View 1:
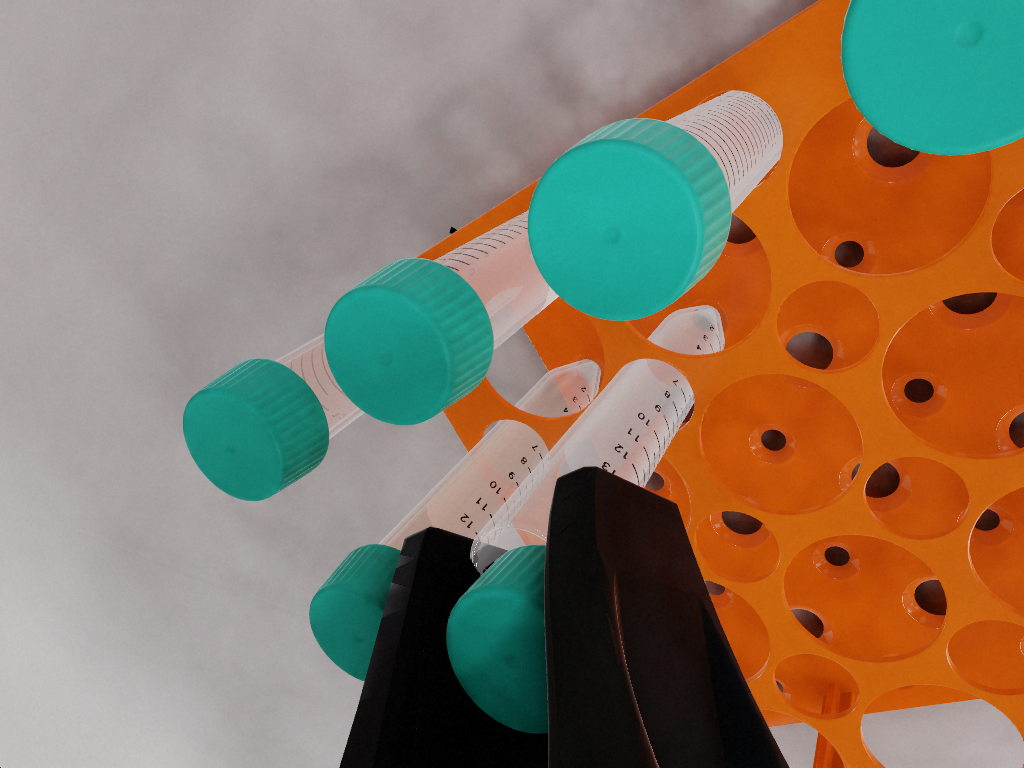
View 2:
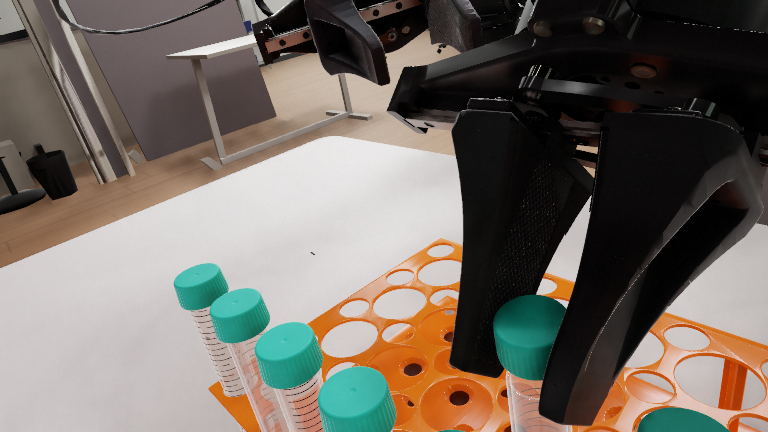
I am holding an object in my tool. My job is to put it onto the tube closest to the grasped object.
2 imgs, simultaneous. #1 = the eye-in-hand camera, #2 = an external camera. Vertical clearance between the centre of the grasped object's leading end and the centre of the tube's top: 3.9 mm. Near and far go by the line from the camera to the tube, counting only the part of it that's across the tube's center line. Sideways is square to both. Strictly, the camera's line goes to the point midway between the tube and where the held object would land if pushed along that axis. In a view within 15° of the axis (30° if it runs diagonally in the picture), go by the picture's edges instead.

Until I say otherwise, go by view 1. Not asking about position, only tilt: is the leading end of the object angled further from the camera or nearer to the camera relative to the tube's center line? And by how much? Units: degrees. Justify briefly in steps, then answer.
If it were straight, the object would be seen about 45° from end-on
It's seen about 41° from end-on
Its tail end leans 45 - 41 = 4° nearer to the camera, so its leading end points further from the camera
Answer: 4 deg further

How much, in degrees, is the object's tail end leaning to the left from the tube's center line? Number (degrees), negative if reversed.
8
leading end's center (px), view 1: [553, 618]
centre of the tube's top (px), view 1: [522, 573]
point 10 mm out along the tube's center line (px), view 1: [491, 618]
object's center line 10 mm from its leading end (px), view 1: [515, 657]
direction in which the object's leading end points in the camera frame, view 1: [0.50, -0.24, 0.83]
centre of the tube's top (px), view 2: [537, 377]
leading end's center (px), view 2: [536, 348]
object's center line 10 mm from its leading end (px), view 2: [531, 323]
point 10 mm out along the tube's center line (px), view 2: [535, 348]
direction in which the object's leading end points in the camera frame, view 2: [0.29, 0.81, 0.51]
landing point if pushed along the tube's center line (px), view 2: [537, 359]
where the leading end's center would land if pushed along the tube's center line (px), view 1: [563, 600]

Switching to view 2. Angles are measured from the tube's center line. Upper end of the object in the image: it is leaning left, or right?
left

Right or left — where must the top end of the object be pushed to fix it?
It must be pushed to the right.
